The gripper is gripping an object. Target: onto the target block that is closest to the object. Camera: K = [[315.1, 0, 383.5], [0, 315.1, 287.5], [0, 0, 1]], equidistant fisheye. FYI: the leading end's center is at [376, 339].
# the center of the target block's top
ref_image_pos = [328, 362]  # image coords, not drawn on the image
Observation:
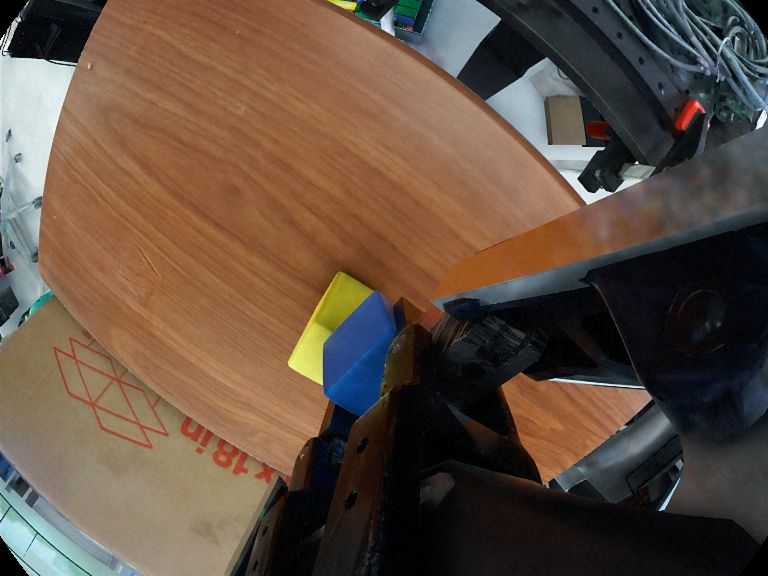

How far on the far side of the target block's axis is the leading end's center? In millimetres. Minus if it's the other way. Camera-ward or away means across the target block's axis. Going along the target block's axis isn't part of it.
-20.4
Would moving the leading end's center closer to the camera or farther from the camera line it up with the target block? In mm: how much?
20.4 mm farther
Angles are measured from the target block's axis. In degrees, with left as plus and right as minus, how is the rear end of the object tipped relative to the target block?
-12°
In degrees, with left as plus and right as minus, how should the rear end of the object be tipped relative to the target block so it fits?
+12°
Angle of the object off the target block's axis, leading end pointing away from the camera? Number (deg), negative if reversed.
5
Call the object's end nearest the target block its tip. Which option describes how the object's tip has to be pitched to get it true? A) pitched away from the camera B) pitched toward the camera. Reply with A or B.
B
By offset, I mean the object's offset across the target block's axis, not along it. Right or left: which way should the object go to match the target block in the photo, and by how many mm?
Left, 16.8 mm
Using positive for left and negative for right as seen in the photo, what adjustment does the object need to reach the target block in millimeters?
+16.8 mm
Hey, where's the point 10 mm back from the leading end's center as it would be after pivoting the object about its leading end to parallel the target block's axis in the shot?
[374, 354]
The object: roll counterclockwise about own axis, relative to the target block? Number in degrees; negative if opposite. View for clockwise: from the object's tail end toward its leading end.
-13
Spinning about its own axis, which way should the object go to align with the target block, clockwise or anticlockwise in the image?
It should go anticlockwise.
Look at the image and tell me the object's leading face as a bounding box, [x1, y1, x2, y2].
[320, 287, 430, 382]
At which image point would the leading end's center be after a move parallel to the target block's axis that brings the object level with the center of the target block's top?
[377, 333]
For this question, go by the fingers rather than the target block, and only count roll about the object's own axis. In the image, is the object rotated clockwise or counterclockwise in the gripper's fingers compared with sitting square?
clockwise
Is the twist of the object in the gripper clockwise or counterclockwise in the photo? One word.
clockwise
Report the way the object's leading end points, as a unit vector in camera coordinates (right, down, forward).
[-0.17, -0.36, 0.92]
